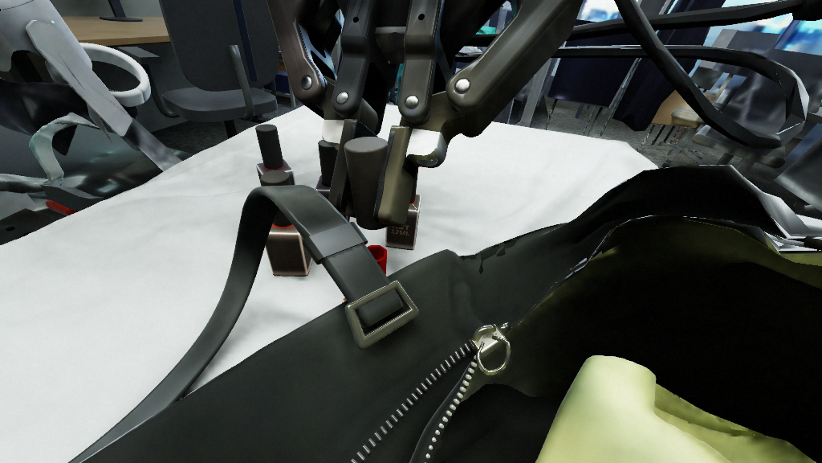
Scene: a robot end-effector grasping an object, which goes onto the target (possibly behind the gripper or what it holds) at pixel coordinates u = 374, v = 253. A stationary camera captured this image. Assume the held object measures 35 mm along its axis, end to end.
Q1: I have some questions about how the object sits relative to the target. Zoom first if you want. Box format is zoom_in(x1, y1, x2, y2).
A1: zoom_in(280, 140, 480, 340)
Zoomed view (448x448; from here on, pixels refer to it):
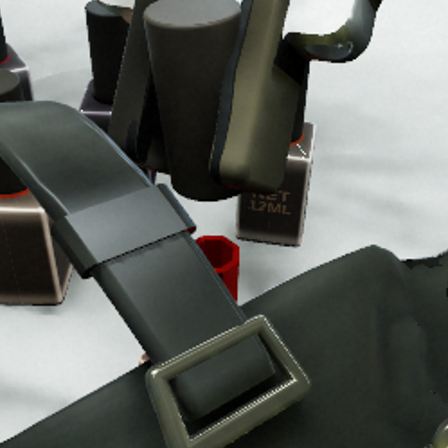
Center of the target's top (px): [212, 253]
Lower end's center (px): [213, 178]
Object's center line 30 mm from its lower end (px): [195, 35]
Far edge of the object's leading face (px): [214, 156]
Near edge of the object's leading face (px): [212, 202]
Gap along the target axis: 0.0207 m
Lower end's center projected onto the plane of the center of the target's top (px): [212, 253]
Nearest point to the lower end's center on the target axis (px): [213, 178]
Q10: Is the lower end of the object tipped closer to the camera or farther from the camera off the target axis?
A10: Closer
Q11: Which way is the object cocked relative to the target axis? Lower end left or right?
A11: Right
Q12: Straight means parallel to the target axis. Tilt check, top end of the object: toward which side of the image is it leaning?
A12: Left
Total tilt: 7°
